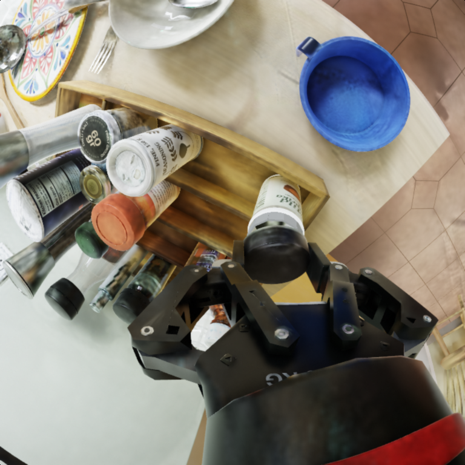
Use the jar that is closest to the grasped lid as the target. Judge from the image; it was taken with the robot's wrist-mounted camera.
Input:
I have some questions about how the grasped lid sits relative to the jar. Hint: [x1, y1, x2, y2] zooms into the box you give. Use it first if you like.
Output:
[230, 190, 330, 290]
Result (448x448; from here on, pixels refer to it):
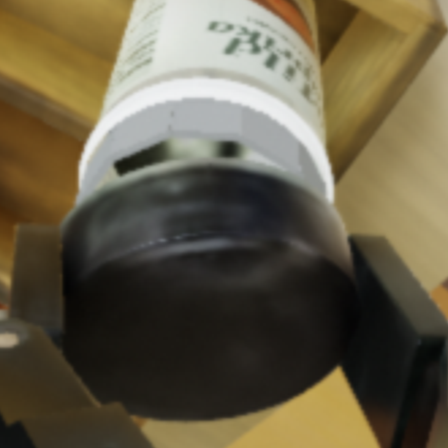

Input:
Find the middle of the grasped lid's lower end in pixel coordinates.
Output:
(198, 265)

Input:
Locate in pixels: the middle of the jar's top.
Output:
(199, 241)

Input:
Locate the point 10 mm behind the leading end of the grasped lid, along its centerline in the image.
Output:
(203, 312)

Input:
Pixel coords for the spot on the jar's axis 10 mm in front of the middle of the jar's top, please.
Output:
(195, 276)

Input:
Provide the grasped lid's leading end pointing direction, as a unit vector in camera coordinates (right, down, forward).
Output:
[0.04, -0.71, 0.70]

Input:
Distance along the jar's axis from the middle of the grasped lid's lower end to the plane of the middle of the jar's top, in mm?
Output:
7.5 mm

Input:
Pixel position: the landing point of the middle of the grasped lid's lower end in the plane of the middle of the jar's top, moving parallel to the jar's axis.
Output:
(201, 240)

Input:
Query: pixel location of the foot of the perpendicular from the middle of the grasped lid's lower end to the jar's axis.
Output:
(196, 267)

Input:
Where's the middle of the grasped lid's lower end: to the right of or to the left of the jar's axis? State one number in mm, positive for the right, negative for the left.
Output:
0.3

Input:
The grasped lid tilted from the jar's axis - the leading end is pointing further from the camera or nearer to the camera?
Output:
nearer

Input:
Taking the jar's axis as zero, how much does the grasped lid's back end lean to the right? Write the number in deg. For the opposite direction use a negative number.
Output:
10.4

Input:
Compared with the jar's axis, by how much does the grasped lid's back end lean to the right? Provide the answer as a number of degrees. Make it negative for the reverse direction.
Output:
10.4
